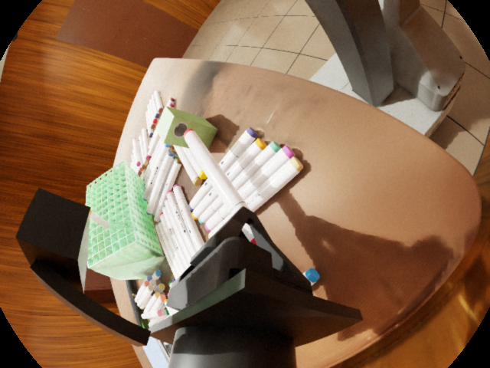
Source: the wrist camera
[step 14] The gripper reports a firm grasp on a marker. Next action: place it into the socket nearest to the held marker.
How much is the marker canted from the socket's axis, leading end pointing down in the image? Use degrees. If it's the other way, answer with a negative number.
-11
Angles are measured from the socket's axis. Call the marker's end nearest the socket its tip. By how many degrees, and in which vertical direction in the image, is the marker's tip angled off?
11° up
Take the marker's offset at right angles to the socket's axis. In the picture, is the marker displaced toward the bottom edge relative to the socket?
No
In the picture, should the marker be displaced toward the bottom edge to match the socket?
Yes
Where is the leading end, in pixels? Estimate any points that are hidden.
(188, 133)
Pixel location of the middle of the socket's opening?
(180, 130)
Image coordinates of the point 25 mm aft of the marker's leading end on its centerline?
(196, 145)
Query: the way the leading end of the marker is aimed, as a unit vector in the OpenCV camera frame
[-0.54, -0.71, 0.45]
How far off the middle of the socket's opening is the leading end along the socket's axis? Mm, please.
Hard to tell at this size: about 27 to 54 mm. A closer look would help.
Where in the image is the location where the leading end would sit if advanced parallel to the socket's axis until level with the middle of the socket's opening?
(181, 124)
